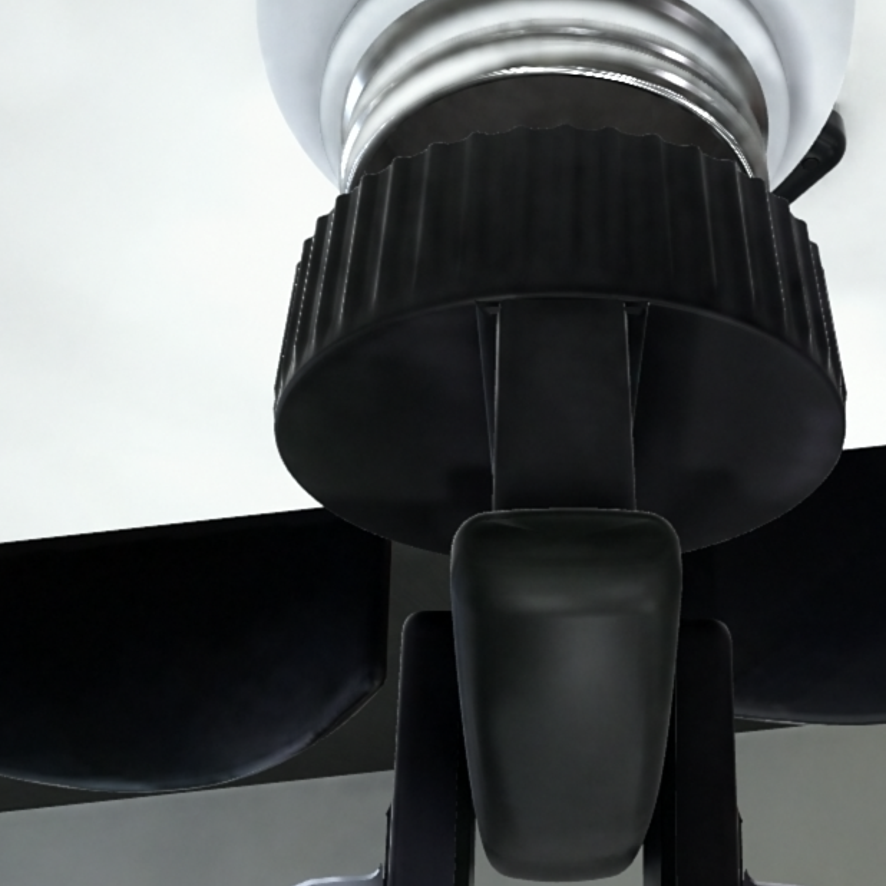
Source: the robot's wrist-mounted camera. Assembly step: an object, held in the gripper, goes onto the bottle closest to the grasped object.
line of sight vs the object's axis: 55 degrees
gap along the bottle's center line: 13.5 mm
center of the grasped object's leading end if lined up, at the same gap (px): [552, 311]
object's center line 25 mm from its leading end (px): [560, 479]

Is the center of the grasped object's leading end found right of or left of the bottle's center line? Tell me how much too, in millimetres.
right, 1.0 mm

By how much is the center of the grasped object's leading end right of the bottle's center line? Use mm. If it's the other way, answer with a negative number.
1.0
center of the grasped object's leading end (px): [559, 309]

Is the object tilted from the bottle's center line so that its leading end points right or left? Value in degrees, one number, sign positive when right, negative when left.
0
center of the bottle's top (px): [552, 233]

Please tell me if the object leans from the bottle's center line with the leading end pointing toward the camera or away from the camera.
toward
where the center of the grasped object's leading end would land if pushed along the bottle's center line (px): [559, 230]
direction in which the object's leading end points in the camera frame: [0.00, -0.88, 0.47]
